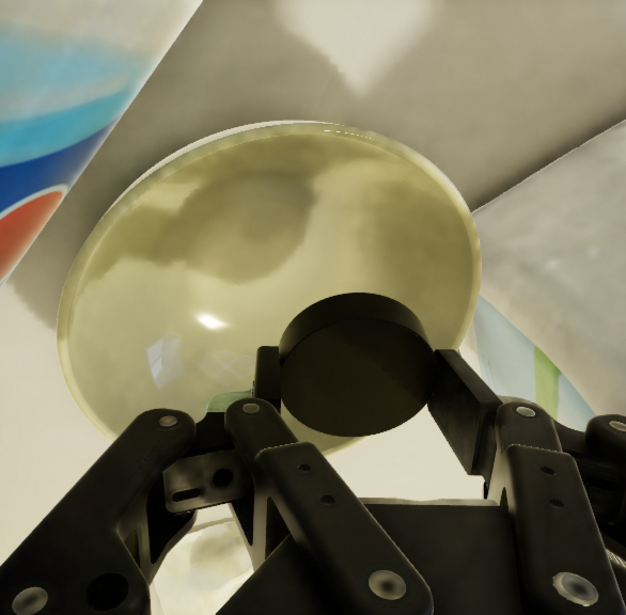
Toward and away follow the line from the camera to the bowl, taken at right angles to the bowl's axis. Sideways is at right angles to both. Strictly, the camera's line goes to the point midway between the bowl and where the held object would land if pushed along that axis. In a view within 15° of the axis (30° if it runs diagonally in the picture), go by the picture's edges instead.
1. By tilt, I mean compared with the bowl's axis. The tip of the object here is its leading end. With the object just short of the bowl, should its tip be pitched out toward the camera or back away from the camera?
Out toward the camera

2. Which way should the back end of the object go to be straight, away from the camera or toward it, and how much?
Away from the camera, 8 degrees.

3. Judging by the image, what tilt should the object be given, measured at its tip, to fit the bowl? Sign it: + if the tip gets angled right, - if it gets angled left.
-12°

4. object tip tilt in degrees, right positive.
12

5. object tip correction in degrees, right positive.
-12

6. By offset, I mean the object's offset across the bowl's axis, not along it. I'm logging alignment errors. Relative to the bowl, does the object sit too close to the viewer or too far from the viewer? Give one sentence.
It sits too far from the viewer.

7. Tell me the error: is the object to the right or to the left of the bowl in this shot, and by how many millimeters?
To the right, 18 millimeters
